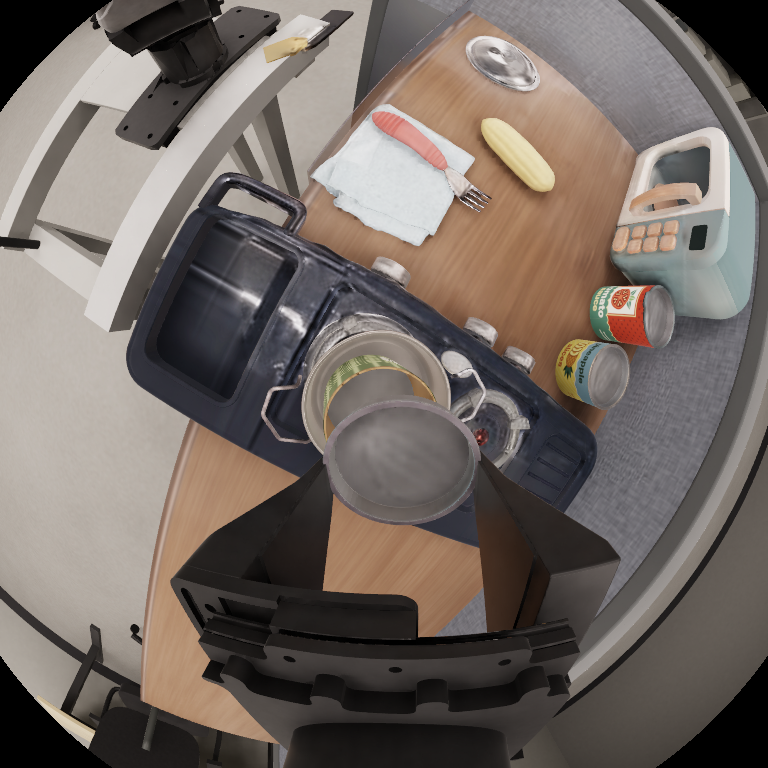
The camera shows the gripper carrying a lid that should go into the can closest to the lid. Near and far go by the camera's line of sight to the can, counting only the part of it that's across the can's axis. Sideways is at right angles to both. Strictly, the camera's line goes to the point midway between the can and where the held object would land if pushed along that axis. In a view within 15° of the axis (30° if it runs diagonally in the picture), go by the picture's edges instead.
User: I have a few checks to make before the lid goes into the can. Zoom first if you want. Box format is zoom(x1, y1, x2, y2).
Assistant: zoom(230, 280, 500, 550)
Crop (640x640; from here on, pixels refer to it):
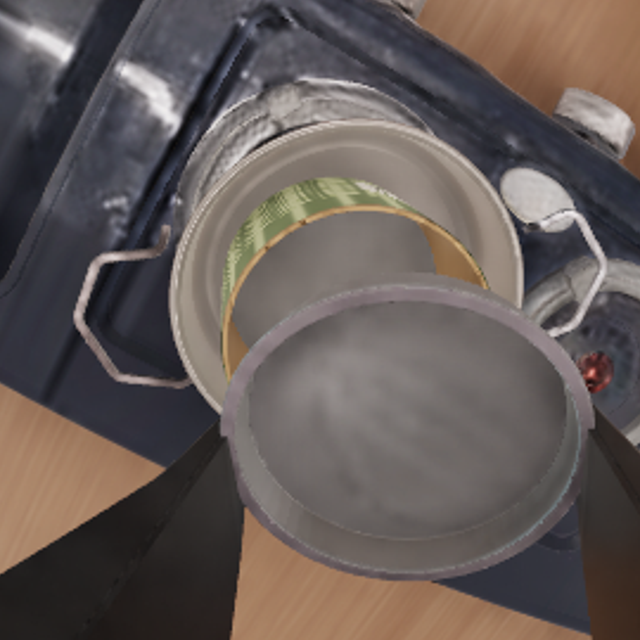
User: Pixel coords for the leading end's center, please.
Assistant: (407, 418)
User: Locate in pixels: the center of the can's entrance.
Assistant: (362, 343)
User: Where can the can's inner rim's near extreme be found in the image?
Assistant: (303, 224)
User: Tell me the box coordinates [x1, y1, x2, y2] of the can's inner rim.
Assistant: [227, 211, 490, 461]
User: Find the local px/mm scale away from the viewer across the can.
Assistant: 4.2
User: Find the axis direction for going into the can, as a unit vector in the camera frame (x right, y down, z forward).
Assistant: [-0.16, -0.21, 0.97]
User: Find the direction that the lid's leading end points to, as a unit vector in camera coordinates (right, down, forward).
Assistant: [0.06, -0.39, 0.92]
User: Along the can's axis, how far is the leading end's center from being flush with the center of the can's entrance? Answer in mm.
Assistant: 38 mm
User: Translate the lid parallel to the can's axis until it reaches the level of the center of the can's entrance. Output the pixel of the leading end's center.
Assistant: (371, 348)
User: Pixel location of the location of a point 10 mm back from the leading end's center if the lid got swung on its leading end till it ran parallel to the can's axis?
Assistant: (419, 443)
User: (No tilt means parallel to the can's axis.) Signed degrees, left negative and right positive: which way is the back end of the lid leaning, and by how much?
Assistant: -16°
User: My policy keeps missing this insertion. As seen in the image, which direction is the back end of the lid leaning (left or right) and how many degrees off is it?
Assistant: Left, 16 degrees
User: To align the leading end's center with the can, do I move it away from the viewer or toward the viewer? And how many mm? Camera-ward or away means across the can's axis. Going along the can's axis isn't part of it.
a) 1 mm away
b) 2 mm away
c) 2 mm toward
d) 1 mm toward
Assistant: c
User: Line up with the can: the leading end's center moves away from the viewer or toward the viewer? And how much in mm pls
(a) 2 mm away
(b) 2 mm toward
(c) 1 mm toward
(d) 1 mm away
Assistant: b
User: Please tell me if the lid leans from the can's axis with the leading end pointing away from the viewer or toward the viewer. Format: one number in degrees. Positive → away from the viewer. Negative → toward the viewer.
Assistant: -5
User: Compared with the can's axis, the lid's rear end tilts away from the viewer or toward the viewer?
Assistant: away
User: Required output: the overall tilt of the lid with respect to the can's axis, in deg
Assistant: 17
